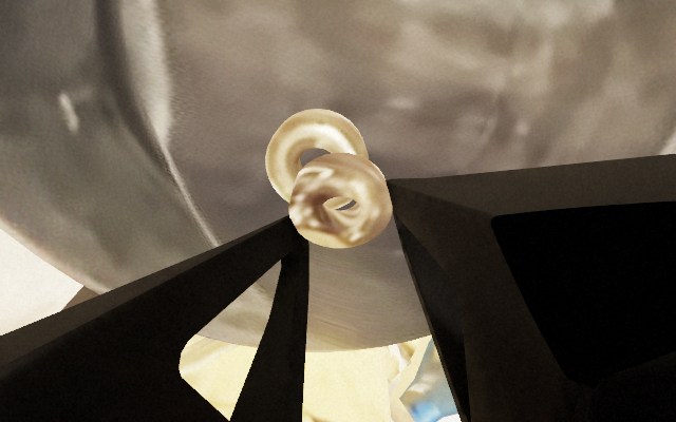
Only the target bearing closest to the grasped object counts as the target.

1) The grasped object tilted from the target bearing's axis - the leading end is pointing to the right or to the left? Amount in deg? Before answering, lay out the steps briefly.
Leading end at [339, 195]
10 mm back along its center line: [340, 213]
If it were straight, that would be at [340, 210]
The difference has a component of 0.4 px to the right
At about 3.05 px/mm, that's 0.4 / 3.05 = 0.1 mm
Its tail end leans asin(0.1 / 10) = 1° that way, so its leading end points to the left
Answer: Left, 1 deg

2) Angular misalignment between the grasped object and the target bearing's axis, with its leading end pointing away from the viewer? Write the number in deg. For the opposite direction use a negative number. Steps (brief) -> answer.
Leading end at [339, 195]
10 mm back along its center line: [340, 213]
If it were straight, that would be at [340, 210]
The difference has a component of 3.5 px away from the viewer
At about 2.58 px/mm, that's 3.5 / 2.58 = 1.4 mm
Its tail end leans asin(1.4 / 10) = 8° that way, so its leading end points toward the viewer
Answer: -8

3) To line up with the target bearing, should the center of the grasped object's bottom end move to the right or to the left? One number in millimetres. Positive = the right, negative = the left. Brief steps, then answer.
Leading end at [339, 195], target bearing at [317, 168]
Gap along the axis ≈ 12.0 mm
Pushed straight on, it lands at [339, 181]
Its miss has a component of 22.2 px to the right
Scale that way ≈ 2.54 px/mm
Offset = 22.2 / 2.54 = 8.7 mm
Answer: -8.7

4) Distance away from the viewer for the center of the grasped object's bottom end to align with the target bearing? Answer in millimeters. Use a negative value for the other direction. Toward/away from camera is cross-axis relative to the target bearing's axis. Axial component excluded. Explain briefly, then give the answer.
Leading end at [339, 195], target bearing at [317, 168]
Gap along the axis ≈ 12.0 mm
Pushed straight on, it lands at [339, 181]
Its miss has a component of 12.1 px away from the viewer
Scale that way ≈ 2.34 px/mm
Offset = 12.1 / 2.34 = 5.2 mm
Answer: -5.2
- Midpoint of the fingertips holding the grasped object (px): [344, 213]
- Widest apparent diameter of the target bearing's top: 104 px
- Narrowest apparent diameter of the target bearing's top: 96 px
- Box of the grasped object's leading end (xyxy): [292, 152, 386, 229]
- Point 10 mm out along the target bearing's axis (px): [316, 179]
